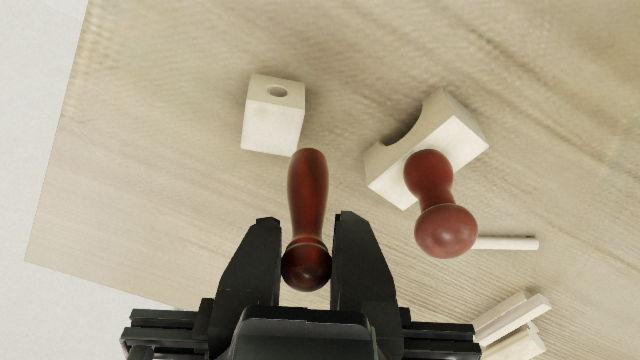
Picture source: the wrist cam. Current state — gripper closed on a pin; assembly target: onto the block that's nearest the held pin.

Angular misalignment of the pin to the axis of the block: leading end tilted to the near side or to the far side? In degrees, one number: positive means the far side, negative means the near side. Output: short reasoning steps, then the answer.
Leading end at (308, 162)
50 mm back along its center line: (306, 239)
If it were straight, that would be at (306, 243)
The difference has a component of 4.2 px to the near side
At about 1.78 px/mm, that's 4.2 / 1.78 = 2.4 mm
Its rear end leans asin(2.4 / 50) = 3° that way, so its leading end points to the far side
=> 3
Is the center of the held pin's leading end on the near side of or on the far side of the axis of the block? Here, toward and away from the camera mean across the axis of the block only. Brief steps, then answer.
Leading end at (308, 162), block at (271, 131)
Gap along the axis ≈ 19.8 mm
Pushed straight on, it lands at (308, 138)
Its miss has a component of 3.9 px to the far side
Scale that way ≈ 1.65 px/mm
Offset = 3.9 / 1.65 = 2.4 mm
=> Far side
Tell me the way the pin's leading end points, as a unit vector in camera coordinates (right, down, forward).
[-0.01, -0.61, 0.79]
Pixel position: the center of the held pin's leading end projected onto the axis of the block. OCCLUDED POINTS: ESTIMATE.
(268, 155)
